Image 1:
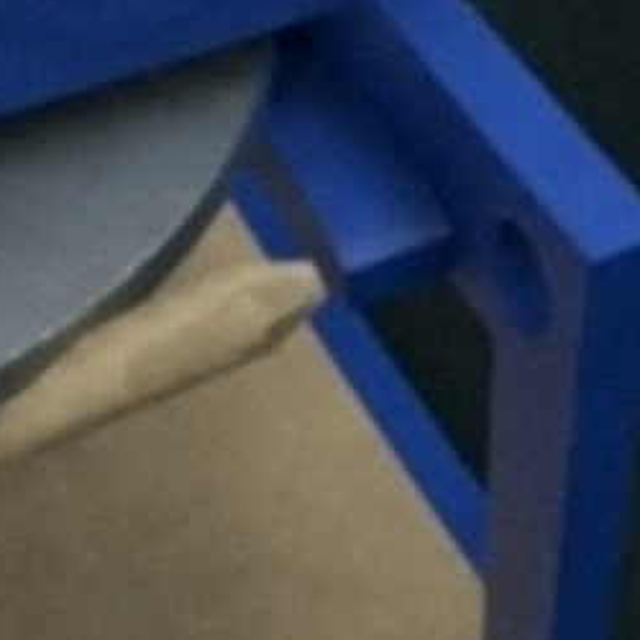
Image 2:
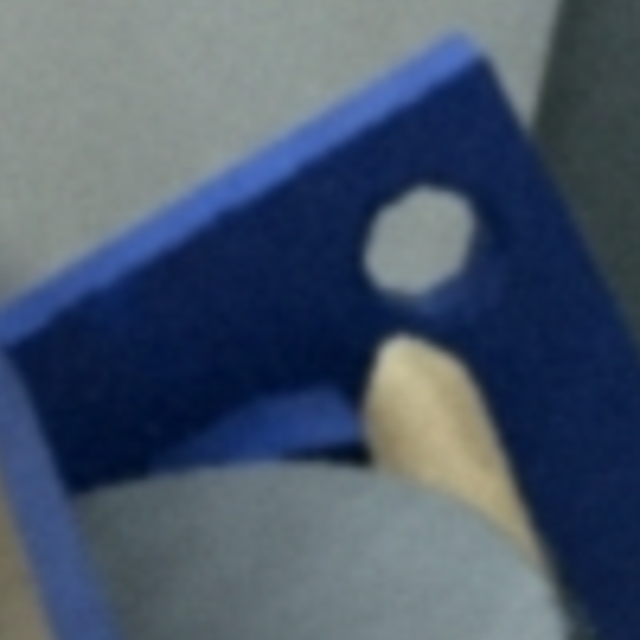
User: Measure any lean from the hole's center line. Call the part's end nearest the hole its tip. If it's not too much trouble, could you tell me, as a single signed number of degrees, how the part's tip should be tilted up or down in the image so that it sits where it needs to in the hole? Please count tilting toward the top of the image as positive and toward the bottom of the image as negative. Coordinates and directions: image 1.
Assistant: -3°

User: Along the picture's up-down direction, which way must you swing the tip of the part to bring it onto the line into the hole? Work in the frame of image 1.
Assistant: Downward

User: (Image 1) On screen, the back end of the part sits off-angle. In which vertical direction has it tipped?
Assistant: Down

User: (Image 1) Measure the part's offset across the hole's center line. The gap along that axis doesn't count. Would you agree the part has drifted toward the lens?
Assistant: No

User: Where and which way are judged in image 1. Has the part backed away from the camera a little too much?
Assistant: Yes

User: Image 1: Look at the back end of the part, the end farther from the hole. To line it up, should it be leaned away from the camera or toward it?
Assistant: Toward it

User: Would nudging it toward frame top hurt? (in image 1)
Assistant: Yes

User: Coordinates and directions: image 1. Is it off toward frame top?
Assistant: Yes

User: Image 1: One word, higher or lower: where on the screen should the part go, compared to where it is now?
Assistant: lower
